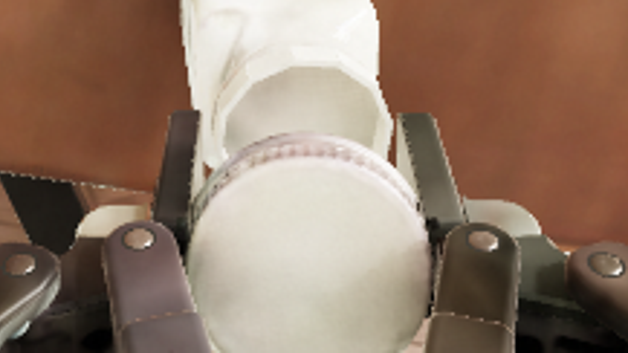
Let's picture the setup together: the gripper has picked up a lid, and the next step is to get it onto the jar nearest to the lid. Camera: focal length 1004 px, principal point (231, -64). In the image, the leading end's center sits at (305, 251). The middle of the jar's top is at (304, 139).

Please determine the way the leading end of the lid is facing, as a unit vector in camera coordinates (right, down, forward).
[0.01, -0.10, 0.99]

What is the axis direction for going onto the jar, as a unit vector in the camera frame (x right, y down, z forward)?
[-0.09, -0.33, 0.94]

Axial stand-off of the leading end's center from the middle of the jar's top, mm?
36.5 mm

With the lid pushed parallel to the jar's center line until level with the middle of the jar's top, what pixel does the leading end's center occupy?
(277, 144)

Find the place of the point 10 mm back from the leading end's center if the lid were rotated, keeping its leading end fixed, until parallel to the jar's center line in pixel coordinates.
(315, 288)

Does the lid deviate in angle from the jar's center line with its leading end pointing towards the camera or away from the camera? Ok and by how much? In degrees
away, 15°

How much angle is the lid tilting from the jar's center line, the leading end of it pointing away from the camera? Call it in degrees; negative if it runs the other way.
15

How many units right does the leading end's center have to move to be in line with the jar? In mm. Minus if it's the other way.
5.8

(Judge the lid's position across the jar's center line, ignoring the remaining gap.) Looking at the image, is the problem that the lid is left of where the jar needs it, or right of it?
It's left of it.

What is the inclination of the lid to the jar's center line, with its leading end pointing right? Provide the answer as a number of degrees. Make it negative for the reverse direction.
2
